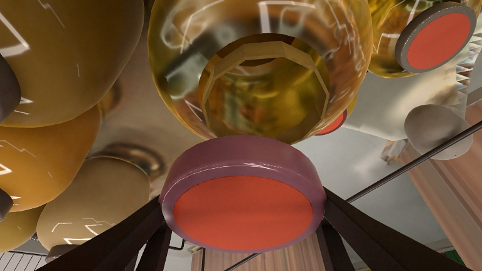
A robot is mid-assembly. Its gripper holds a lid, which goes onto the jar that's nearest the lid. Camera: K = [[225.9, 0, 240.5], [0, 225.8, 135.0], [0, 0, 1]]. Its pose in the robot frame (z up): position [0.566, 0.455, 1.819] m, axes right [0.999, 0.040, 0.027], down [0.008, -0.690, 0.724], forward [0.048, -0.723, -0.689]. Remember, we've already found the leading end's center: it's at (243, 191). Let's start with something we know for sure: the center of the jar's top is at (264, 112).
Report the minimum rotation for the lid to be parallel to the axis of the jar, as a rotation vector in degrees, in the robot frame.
[6, 2, 0]
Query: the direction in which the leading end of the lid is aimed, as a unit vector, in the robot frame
[0.04, -0.11, -0.99]
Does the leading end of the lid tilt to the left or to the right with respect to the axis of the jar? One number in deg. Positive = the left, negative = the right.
-1
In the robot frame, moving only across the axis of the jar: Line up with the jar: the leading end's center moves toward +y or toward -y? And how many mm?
+y, 25 mm
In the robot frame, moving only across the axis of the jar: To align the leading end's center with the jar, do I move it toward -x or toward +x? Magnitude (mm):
+x, 11 mm
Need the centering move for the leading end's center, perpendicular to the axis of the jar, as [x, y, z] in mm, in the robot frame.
[10.7, 25.1, 0.0]
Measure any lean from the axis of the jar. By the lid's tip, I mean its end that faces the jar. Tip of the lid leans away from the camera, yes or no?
Yes
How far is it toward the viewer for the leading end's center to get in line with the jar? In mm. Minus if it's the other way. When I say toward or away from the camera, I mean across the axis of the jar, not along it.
23
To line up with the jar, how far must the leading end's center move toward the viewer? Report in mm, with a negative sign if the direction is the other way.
23
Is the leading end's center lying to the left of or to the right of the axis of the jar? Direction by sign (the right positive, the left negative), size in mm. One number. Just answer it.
-14
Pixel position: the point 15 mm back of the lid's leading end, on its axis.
(243, 220)
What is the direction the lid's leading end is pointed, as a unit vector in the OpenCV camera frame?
[0.01, -0.64, 0.76]
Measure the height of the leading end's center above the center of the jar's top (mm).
29 mm
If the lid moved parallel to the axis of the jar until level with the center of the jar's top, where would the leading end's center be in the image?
(241, 145)
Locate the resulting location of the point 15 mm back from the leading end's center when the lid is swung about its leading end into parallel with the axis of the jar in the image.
(244, 222)
